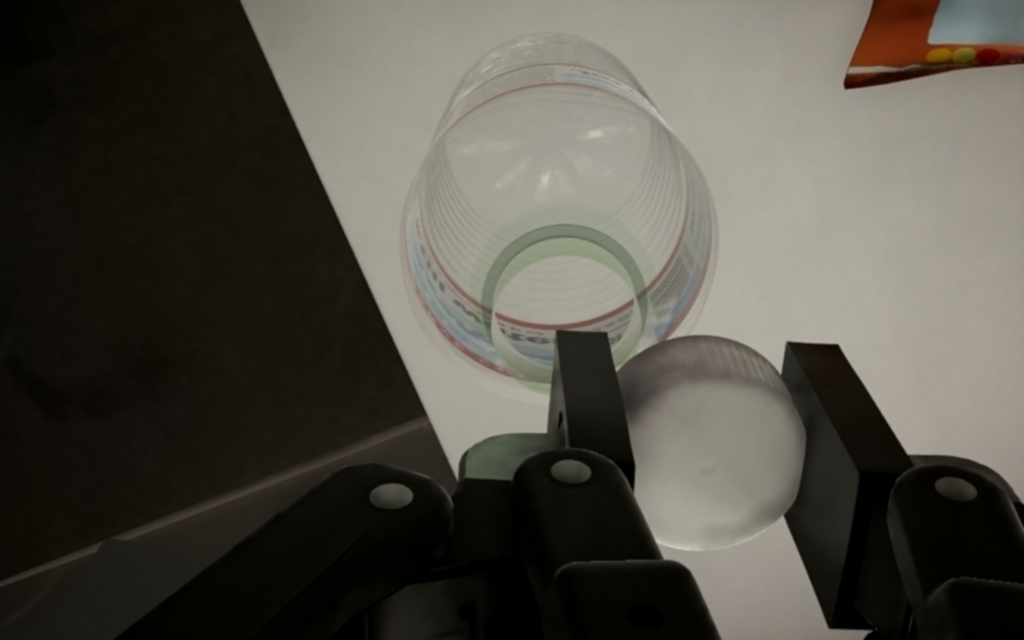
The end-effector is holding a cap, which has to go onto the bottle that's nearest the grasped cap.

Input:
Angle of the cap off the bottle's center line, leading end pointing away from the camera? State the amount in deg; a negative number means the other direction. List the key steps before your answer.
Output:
Leading end at (693, 425)
10 mm back along its center line: (705, 462)
If it were straight, that would be at (703, 457)
The difference has a component of 6.0 px away from the camera
At about 7.05 px/mm, that's 6.0 / 7.05 = 0.9 mm
Its back end leans asin(0.9 / 10) = 5° that way, so its leading end points towards the camera
Answer: -5
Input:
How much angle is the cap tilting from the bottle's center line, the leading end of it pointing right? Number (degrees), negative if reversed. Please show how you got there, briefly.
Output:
Leading end at (693, 425)
10 mm back along its center line: (705, 462)
If it were straight, that would be at (703, 457)
The difference has a component of 1.0 px right
At about 7.84 px/mm, that's 1.0 / 7.84 = 0.1 mm
Its back end leans asin(0.1 / 10) = 1° that way, so its leading end points left
Answer: -1
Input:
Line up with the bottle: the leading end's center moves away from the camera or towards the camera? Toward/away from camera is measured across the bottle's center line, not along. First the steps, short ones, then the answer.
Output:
Leading end at (693, 425), bottle at (564, 307)
Gap along the axis ≈ 40.3 mm
Pushed straight on, it lands at (663, 329)
Its miss has a component of 41.4 px away from the camera
Scale that way ≈ 5.64 px/mm
Offset = 41.4 / 5.64 = 7.3 mm
Answer: towards
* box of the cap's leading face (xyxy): [594, 334, 792, 511]
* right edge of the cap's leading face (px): (792, 406)
